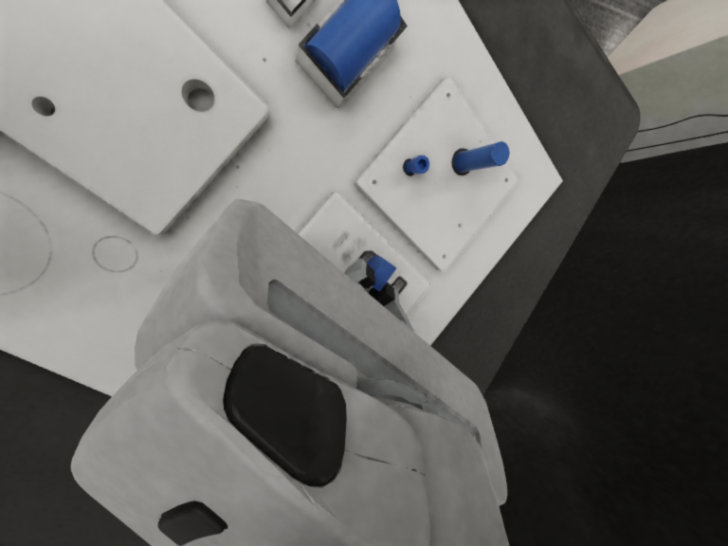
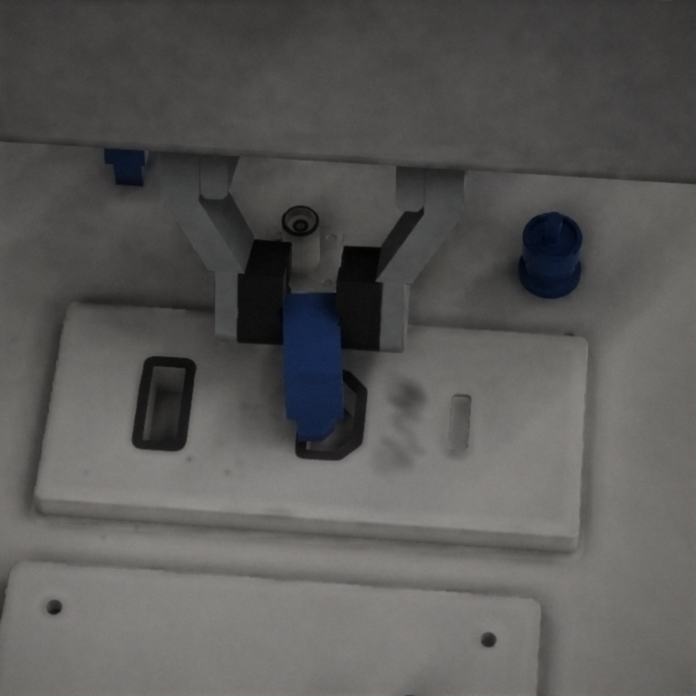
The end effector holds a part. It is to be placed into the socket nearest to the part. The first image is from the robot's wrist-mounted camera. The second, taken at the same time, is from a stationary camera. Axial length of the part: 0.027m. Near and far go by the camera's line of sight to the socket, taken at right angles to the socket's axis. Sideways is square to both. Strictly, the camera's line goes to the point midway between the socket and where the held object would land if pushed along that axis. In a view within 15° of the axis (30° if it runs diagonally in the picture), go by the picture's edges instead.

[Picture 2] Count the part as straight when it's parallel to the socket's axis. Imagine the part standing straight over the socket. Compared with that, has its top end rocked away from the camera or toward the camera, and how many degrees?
Away from the camera, 4 degrees.

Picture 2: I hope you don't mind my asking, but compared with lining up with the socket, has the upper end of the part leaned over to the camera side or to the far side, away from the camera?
Far side

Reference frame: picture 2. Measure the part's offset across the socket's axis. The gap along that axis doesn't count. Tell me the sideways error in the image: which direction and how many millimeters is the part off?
Left, 3.5 mm
